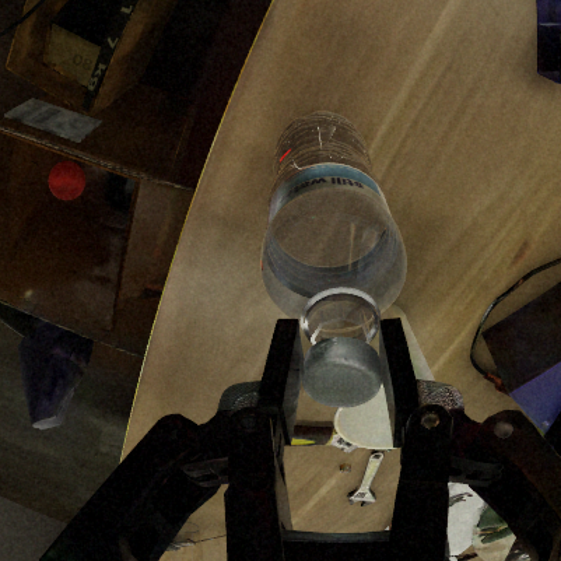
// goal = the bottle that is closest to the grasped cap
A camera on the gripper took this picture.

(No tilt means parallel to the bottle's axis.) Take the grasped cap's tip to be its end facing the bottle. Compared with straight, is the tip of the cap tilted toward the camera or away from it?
The tip is tilted 3° toward the camera.

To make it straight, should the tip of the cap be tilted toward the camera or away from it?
The tip should be tilted 3° away from the camera.

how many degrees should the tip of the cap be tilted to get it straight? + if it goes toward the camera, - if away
-3°

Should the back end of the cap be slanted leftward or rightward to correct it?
It should be slanted rightward.

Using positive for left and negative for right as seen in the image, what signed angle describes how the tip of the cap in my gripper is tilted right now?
-4°

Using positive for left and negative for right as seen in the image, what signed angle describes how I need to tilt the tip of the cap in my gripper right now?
4°

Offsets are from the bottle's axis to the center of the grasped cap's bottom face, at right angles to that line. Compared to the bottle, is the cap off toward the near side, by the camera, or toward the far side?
Toward the far side, 3.3 mm.
